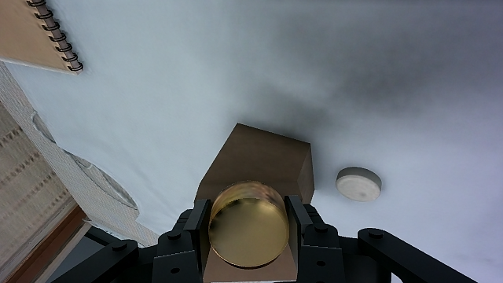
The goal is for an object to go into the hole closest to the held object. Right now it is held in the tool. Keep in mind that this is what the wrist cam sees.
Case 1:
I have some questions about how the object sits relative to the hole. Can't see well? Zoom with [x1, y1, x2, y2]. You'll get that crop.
[140, 33, 390, 283]
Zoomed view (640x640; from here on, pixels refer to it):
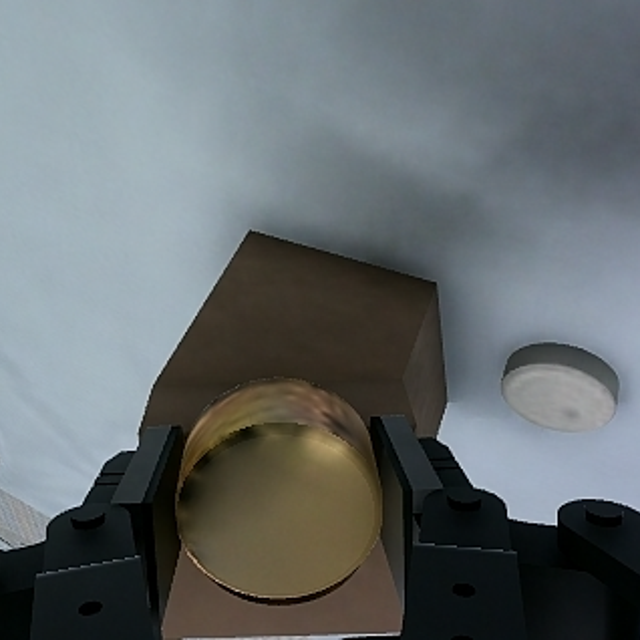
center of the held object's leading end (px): x=278, y=462
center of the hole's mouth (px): x=280, y=538
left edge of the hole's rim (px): x=191, y=538
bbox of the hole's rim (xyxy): [192, 464, 368, 605]
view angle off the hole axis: 41.5°
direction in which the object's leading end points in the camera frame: [-0.02, -0.33, 0.94]
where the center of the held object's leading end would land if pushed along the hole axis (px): x=278, y=447

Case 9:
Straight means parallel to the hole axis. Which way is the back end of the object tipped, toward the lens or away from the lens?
Toward the lens

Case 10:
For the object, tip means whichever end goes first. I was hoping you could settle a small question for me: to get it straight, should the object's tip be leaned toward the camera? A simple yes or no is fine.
Yes

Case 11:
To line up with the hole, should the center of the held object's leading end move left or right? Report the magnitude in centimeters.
0.04 cm right

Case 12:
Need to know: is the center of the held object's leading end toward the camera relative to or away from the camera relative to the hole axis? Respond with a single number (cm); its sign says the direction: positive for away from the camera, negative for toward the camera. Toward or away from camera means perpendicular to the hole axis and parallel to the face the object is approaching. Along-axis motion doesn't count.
-2.52

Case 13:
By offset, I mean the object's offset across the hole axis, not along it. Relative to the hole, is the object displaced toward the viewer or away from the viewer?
Toward the viewer
